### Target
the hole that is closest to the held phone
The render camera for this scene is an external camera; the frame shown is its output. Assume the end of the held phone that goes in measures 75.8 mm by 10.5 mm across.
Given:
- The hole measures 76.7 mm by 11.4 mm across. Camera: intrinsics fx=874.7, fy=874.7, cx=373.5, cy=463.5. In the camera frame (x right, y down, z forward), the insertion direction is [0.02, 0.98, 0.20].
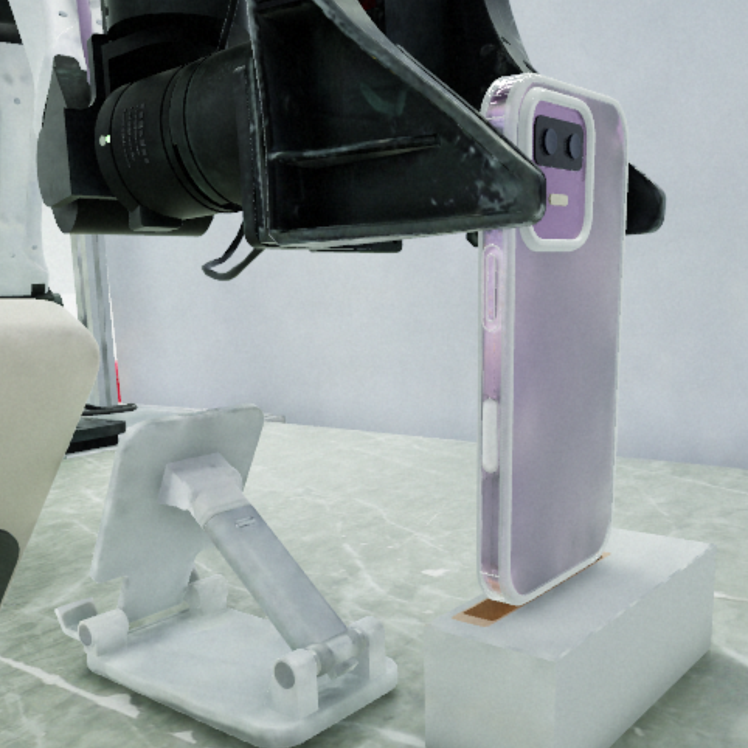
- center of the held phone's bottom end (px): [550, 579]
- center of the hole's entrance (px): [539, 582]
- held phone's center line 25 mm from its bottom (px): [551, 506]
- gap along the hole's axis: 1.8 mm
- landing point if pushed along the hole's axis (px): [549, 584]
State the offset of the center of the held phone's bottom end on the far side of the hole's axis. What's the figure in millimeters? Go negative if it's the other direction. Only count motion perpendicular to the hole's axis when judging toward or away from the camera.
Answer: -1.6
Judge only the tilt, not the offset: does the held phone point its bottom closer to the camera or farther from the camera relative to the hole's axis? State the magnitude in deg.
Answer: 1° farther
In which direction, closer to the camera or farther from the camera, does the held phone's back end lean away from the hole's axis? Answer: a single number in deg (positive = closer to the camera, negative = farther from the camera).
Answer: +1
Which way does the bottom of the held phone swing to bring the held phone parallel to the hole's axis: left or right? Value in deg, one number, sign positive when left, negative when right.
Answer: 0
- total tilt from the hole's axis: 1°
